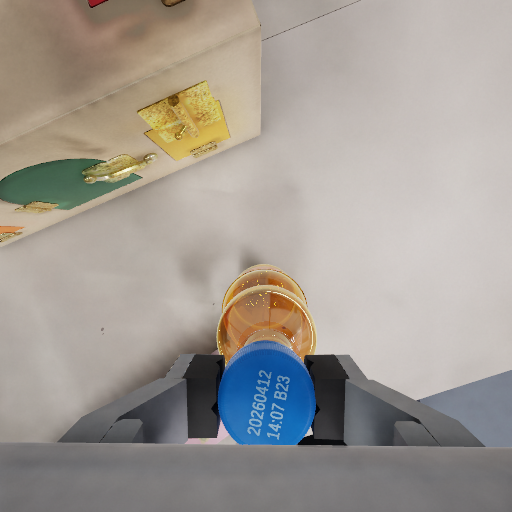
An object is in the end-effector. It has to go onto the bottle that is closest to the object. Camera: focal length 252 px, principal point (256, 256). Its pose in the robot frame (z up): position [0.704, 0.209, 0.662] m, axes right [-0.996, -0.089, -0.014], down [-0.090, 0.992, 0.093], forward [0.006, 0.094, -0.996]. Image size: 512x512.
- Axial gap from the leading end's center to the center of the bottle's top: 32.0 mm
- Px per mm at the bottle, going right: 2.2
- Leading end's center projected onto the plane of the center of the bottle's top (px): (264, 341)
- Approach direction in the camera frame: [0.01, -0.09, 1.00]

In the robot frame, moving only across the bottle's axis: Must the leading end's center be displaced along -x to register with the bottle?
Yes
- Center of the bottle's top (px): (268, 365)
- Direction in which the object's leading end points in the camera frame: [0.03, 0.13, 0.99]
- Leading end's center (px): (265, 383)

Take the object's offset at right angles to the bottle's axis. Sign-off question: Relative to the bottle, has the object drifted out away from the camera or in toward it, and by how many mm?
In toward the camera, 11.4 mm

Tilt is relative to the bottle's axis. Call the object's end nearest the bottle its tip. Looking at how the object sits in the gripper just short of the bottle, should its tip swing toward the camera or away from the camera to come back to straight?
Its tip should swing 13.0° toward the camera.

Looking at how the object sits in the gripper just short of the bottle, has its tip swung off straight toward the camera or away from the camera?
Its tip has swung 13.0° away from the camera.

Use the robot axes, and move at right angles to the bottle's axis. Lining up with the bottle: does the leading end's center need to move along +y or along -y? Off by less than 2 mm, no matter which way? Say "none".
+y

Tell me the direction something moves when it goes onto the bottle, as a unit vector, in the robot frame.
[0.00, 0.00, -1.00]

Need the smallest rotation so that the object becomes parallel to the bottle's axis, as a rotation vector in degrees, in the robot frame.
[-13, -2, 0]
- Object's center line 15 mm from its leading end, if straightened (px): (267, 417)
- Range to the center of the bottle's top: 12.6 cm
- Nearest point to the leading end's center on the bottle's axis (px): (271, 416)
